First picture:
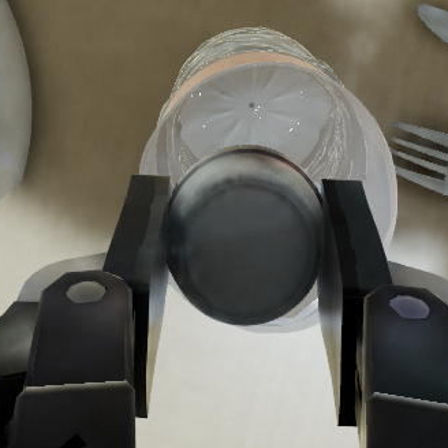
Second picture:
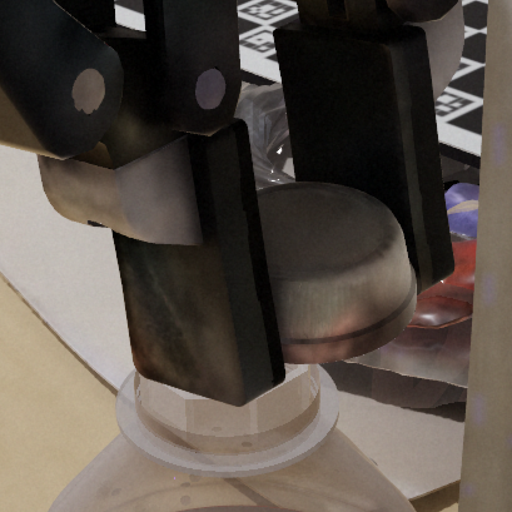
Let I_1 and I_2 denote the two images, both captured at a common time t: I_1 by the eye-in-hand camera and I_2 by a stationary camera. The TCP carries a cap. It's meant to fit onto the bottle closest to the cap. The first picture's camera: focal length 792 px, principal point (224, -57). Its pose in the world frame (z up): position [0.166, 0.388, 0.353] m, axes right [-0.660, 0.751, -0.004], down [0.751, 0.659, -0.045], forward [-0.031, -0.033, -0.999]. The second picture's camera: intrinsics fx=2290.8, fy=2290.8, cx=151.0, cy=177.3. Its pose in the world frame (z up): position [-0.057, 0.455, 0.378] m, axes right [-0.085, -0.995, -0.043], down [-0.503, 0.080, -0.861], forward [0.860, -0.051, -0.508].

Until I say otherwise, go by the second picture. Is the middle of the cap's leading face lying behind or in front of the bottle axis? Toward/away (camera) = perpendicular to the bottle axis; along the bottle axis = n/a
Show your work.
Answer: The second picture: leading end at (306, 300), bottle at (225, 348)
The first picture: leading end at (244, 227), bottle at (275, 262)
Let g be the gap along the axis, d the offset away from the second picture's camera, and s the offset to the right in the second picture
s ≈ 11.0 mm
In the second picture it looks 6.1 mm out along the axis: 0.82 g + 0.57 d - 0.01 s = 6.1
In the first picture it looks -4.4 mm across the axis (right is positive): -0.85 d - 0.53 s = -4.4
Solving: g = 8.7 mm, d = -1.7 mm
Answer: In front
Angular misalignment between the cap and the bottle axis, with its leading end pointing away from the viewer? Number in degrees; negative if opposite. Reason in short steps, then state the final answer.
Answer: If it were straight, the cap would be seen about 56° from end-on
It's seen about 57° from end-on
Its back end leans 57 - 56 = 1° away from the viewer, so its leading end points toward the viewer
Answer: -1
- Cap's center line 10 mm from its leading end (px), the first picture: (246, 247)
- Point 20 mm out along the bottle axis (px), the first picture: (283, 305)
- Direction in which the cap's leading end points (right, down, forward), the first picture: [0.00, 0.02, 1.00]
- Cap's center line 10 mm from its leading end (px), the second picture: (304, 237)
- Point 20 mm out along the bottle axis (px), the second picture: (221, 224)
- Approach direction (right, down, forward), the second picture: [0.04, 0.86, 0.51]
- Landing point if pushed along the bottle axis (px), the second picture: (306, 354)
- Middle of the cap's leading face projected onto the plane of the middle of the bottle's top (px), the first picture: (243, 213)
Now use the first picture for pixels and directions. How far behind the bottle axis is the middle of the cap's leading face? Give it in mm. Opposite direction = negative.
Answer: -10.0
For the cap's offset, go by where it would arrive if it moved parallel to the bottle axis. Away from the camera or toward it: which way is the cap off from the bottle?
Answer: toward
